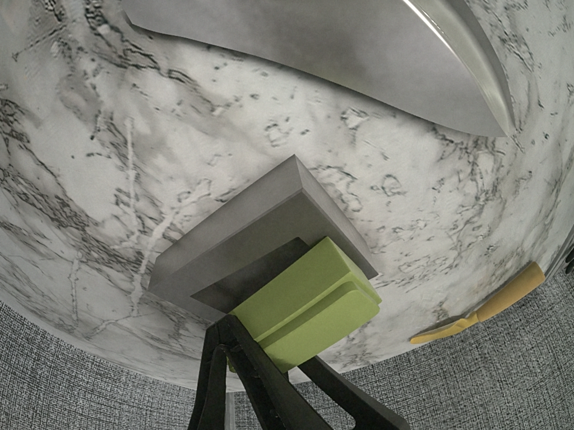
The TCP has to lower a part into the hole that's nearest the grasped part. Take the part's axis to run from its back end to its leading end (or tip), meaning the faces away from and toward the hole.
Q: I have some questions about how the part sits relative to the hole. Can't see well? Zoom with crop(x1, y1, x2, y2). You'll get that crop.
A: crop(60, 90, 400, 430)
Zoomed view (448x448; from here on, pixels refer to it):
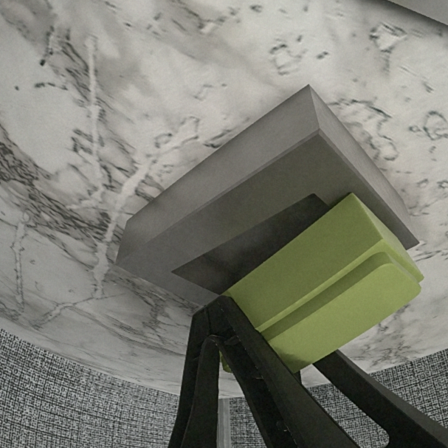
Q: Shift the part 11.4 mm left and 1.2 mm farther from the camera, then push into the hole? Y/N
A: No. Swing the part's back end 11° left and 8° farther from the camera, pivoting on its leading end. Then make that move, and push it straight in.
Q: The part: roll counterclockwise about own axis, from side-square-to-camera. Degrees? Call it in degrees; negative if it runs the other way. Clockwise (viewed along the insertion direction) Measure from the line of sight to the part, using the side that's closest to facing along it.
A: 26
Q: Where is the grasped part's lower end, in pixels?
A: [299, 276]
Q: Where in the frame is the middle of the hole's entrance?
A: [264, 260]
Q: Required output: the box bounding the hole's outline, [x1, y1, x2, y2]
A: [170, 192, 368, 301]
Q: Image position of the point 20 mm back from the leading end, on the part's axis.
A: [319, 327]
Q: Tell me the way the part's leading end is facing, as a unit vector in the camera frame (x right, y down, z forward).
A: [-0.28, -0.53, 0.80]
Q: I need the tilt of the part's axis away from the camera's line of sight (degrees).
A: 55°
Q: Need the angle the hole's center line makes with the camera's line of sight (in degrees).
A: 58°
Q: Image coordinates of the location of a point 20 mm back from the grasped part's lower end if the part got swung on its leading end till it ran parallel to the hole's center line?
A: [306, 333]
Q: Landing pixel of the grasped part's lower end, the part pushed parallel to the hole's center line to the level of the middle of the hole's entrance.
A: [297, 256]
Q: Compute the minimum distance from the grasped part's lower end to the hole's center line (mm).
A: 11.5 mm
